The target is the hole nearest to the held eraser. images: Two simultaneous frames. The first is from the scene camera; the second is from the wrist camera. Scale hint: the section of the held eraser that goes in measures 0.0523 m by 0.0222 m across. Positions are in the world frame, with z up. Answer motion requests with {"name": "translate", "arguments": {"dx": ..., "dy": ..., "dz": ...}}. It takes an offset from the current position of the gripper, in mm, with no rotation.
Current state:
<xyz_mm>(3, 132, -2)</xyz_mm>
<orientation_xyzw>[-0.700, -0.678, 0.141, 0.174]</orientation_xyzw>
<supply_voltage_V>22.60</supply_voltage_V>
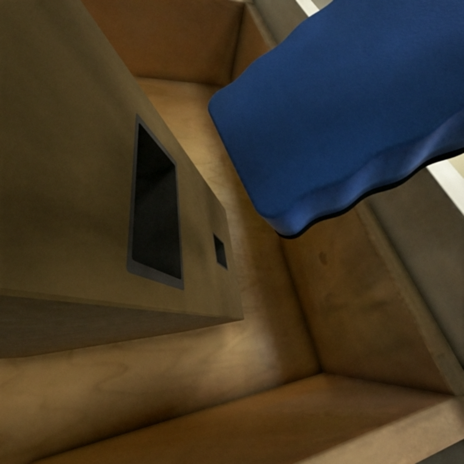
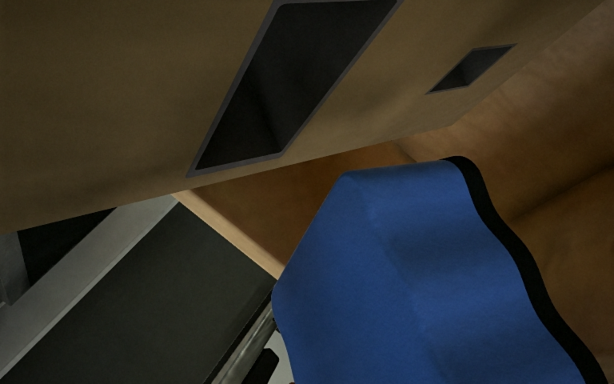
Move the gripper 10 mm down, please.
{"name": "translate", "arguments": {"dx": 0, "dy": 0, "dz": -10}}
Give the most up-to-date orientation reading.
[-0.700, -0.678, 0.141, 0.174]
